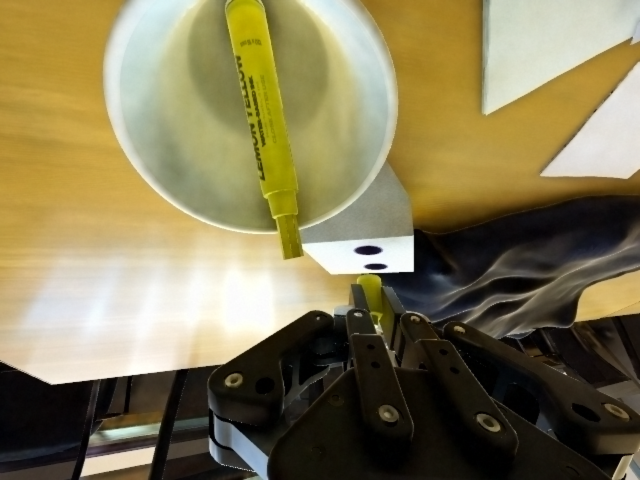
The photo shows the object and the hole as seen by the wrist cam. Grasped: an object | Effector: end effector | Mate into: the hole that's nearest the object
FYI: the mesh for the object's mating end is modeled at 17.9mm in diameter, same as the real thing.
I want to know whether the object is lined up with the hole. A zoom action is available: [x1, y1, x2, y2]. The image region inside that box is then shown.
[310, 220, 410, 320]
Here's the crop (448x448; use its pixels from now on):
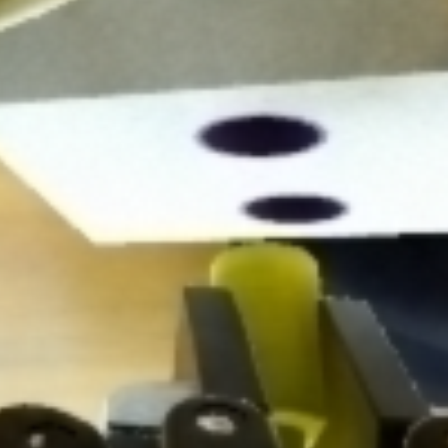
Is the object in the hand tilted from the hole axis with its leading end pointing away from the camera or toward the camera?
Away
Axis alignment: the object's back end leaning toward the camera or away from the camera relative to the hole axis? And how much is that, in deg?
14° toward
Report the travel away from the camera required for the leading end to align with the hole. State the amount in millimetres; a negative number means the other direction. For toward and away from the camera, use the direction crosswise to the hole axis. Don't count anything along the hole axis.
2
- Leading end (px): [264, 267]
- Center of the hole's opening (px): [260, 137]
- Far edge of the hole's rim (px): [261, 156]
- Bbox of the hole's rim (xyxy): [202, 116, 320, 156]
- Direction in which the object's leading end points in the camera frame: [0.08, -0.80, 0.59]
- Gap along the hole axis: 22 mm
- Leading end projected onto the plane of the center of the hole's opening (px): [261, 133]
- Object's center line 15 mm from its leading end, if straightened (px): [266, 367]
